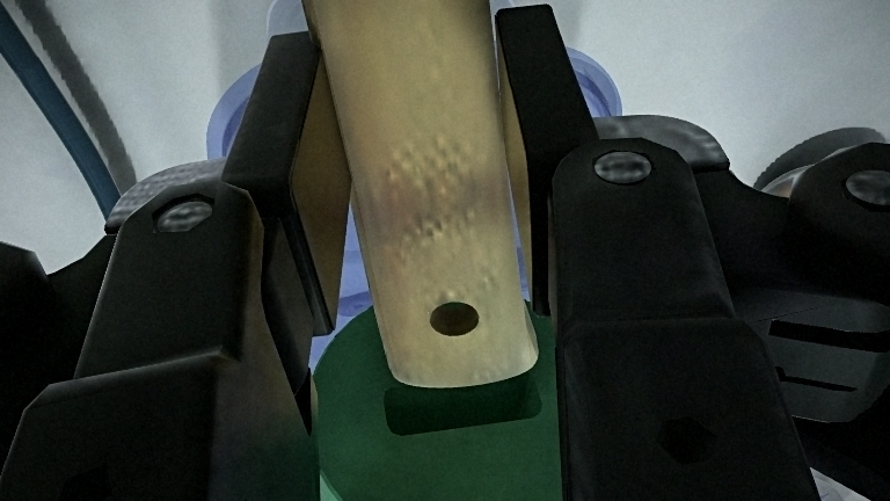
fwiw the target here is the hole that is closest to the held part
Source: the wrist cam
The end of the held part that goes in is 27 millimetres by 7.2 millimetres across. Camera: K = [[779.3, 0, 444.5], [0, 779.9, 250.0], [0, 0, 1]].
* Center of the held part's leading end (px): (467, 375)
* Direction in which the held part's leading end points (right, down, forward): [0.13, 0.74, 0.66]
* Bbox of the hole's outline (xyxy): [381, 370, 545, 437]
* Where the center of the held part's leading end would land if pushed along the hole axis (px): (463, 400)
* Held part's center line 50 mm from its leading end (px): (430, 154)

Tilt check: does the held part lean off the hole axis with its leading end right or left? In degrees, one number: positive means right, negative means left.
12

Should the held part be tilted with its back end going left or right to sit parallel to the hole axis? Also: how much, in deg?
Right, 12°

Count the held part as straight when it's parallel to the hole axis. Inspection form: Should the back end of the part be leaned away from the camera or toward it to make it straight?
The back end should be leaned 5° toward the camera.

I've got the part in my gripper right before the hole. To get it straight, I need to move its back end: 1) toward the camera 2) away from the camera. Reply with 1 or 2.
1

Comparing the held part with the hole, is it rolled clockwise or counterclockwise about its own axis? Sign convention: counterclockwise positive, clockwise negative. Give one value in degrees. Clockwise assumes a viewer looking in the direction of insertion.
-8
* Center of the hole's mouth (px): (463, 402)

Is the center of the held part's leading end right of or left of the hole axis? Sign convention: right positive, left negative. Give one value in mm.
0.0
